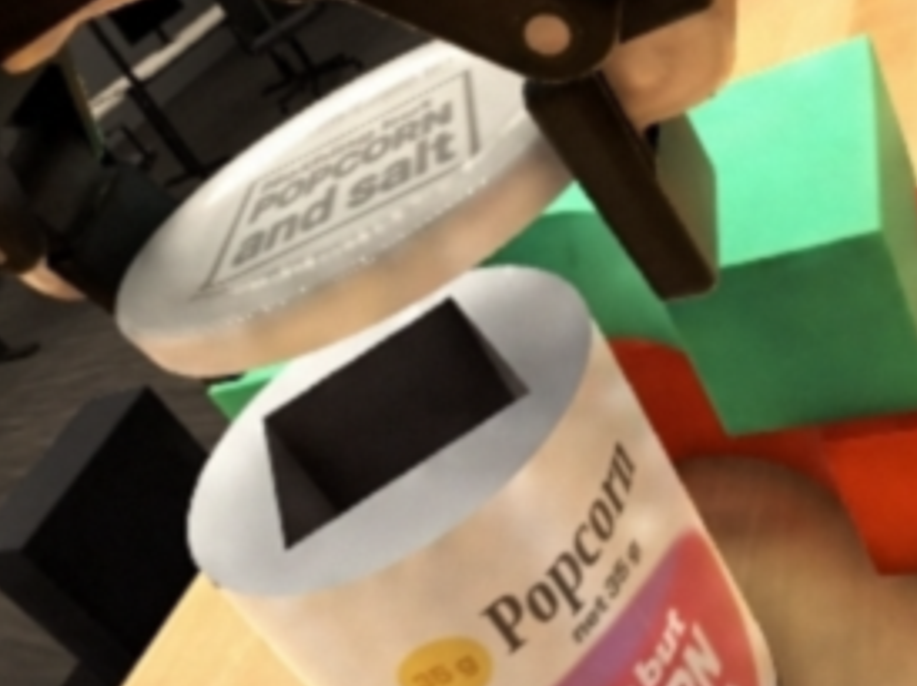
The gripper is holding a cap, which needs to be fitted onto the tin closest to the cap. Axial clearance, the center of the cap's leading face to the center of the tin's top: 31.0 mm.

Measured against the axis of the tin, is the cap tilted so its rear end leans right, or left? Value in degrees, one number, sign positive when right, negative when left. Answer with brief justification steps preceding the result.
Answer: Leading end at (372,194)
10 mm back along its center line: (337,137)
If it were straight, that would be at (335,137)
The difference has a component of 1.0 px right
At about 7.07 px/mm, that's 1.0 / 7.07 = 0.1 mm
Its rear end leans asin(0.1 / 10) = 1° that way, so its leading end points left
Answer: 1
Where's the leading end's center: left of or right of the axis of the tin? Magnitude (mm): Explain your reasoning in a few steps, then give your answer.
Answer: Leading end at (372,194), tin at (377,405)
Gap along the axis ≈ 31.0 mm
Pushed straight on, it lands at (471,352)
Its miss has a component of 107.7 px right
Scale that way ≈ 6.19 px/mm
Offset = 107.7 / 6.19 = 17.4 mm
Answer: Right, 17.4 mm
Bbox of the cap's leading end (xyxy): [148, 49, 626, 379]
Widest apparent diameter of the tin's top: 469 px
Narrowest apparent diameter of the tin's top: 232 px
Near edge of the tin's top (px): (444,534)
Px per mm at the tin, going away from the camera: 3.0
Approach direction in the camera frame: [0.50, 0.76, 0.41]
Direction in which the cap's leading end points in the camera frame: [0.48, 0.76, 0.44]
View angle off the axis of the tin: 61°
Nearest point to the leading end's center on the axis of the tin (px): (270,255)
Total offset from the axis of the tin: 17.6 mm
